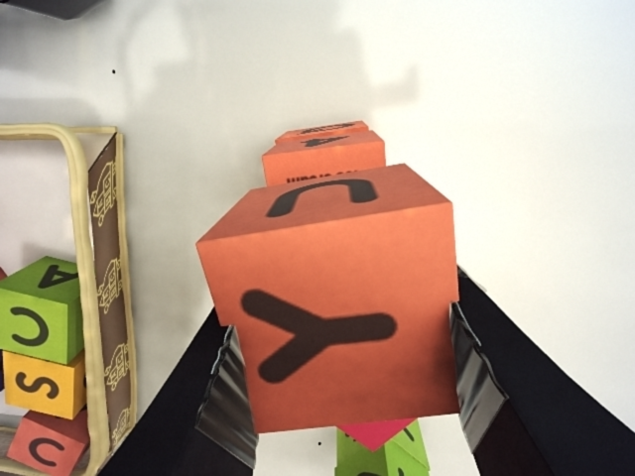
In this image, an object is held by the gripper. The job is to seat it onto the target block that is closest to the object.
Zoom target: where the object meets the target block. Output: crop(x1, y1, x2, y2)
crop(170, 40, 480, 350)
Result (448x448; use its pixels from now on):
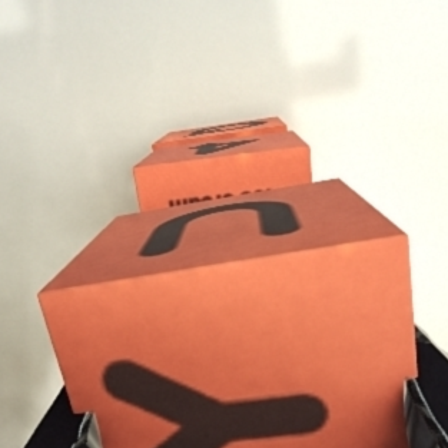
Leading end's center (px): [243, 301]
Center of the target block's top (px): [230, 242]
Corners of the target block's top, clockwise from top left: [130, 166], [311, 144], [321, 312], [159, 327]
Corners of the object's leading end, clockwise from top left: [115, 216], [339, 177], [360, 380], [162, 406]
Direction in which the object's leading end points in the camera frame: [0.05, -0.34, 0.94]
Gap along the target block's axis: 35 mm
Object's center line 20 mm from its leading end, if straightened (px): [244, 340]
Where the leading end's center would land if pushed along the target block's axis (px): [243, 256]
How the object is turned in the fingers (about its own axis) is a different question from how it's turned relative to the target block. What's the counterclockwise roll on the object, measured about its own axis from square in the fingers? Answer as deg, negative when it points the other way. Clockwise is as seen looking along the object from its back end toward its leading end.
1.5
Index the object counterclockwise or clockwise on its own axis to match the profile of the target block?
Clockwise
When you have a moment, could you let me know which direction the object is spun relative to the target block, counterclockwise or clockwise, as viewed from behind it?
Counterclockwise
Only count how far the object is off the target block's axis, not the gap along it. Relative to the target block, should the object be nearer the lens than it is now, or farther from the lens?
Nearer
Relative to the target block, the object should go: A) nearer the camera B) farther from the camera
A
